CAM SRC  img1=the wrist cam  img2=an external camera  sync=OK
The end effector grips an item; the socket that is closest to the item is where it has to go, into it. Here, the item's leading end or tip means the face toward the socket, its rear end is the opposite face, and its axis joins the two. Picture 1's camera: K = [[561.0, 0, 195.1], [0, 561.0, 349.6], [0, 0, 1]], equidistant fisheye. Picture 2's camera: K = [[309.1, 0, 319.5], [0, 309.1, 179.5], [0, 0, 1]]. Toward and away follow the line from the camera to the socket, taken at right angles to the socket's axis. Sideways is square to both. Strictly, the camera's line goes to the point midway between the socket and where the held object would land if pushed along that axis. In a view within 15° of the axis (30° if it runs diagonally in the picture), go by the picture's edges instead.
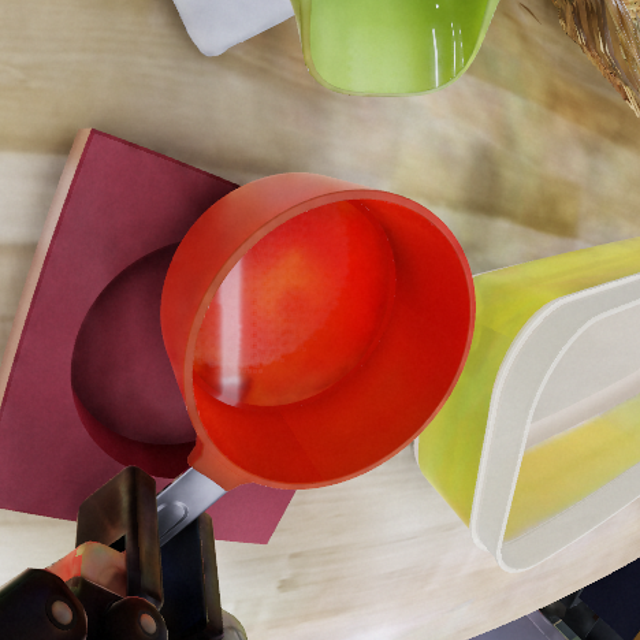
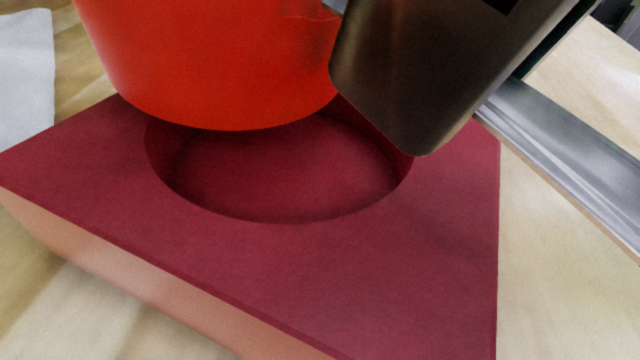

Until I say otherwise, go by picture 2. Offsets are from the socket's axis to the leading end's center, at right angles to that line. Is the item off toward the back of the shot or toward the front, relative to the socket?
Toward the back
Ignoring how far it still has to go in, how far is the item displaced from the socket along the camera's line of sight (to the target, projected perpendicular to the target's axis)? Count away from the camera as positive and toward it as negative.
+25.5 mm
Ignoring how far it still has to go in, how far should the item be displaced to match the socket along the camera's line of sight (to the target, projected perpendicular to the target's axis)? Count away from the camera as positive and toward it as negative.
-25.5 mm
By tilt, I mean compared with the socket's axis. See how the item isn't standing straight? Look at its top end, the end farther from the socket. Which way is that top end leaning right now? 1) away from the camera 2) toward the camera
2
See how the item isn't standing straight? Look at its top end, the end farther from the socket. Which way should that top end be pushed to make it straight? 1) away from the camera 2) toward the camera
1
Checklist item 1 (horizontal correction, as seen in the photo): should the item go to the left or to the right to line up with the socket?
Right
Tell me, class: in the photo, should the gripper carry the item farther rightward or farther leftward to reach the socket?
It should carry it farther rightward.
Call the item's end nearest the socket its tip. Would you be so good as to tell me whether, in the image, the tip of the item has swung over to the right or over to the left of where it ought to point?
It has swung 2.4° over to the left.
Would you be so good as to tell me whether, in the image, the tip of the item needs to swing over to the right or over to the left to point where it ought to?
It needs to swing 2.4° over to the right.
